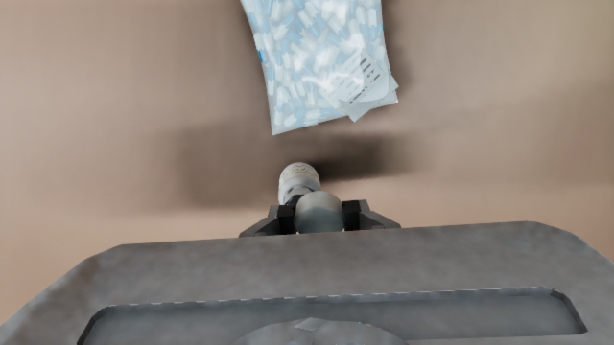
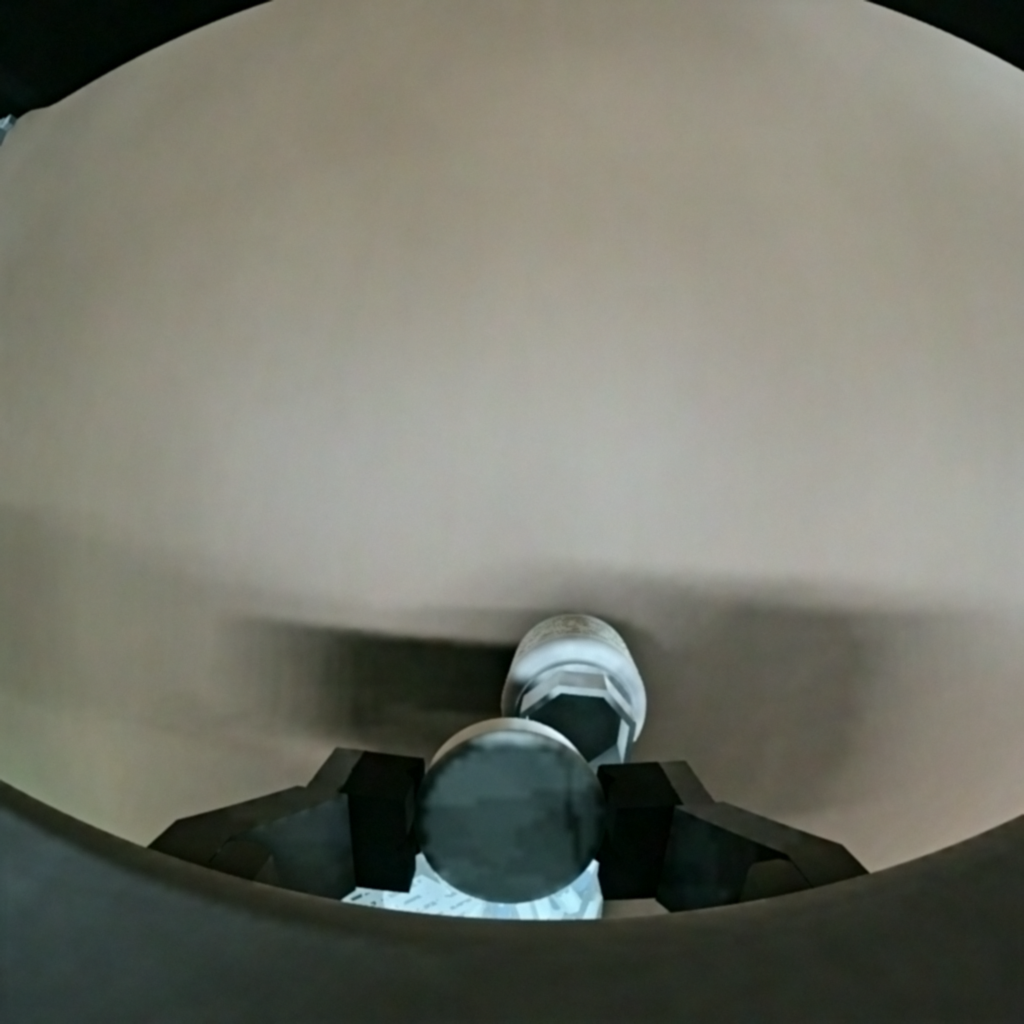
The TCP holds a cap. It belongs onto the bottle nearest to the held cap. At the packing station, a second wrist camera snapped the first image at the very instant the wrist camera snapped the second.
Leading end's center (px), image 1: (319, 208)
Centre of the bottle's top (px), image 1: (301, 209)
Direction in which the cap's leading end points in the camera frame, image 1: [0.05, -0.58, 0.81]
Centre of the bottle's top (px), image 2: (575, 741)
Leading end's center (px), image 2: (507, 797)
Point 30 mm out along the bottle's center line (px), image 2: (578, 824)
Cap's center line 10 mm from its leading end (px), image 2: (510, 815)
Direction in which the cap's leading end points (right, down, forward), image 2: [-0.04, 0.24, 0.97]
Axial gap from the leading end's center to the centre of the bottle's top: 13.1 mm
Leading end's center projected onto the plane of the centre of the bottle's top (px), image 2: (514, 765)
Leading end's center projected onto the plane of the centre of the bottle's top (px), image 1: (317, 199)
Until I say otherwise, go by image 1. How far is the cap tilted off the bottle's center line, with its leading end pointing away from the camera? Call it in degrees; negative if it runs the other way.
-14
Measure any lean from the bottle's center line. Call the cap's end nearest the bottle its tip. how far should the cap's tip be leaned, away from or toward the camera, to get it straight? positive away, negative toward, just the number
+14°
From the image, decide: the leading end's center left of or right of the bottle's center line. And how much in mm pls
Right, 11.7 mm
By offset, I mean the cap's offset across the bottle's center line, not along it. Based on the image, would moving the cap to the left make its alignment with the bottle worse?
No
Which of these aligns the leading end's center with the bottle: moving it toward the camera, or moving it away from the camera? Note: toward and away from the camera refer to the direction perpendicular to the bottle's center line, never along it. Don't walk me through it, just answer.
Away
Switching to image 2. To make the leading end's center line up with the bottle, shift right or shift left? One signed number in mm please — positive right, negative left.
+11.4
